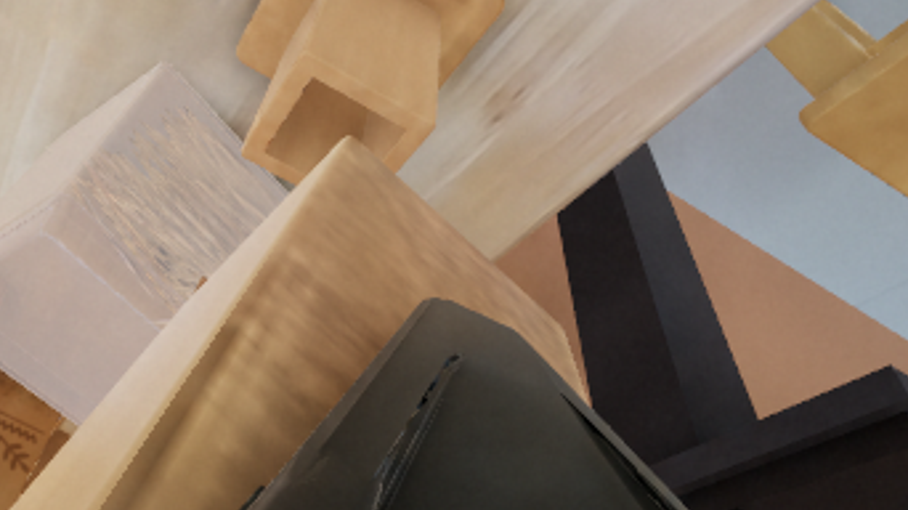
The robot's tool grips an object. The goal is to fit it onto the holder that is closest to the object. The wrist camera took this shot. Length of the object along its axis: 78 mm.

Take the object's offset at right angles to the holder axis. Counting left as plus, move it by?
11 mm
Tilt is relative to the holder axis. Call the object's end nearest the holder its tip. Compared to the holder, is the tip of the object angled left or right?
Right.
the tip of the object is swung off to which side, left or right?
right
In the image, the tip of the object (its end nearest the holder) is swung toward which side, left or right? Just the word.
right
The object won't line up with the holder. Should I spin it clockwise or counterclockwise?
Spin it 8° counterclockwise.
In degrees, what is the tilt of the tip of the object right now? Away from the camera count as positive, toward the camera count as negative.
+22°
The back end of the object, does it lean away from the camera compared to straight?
No
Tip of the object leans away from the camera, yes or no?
Yes
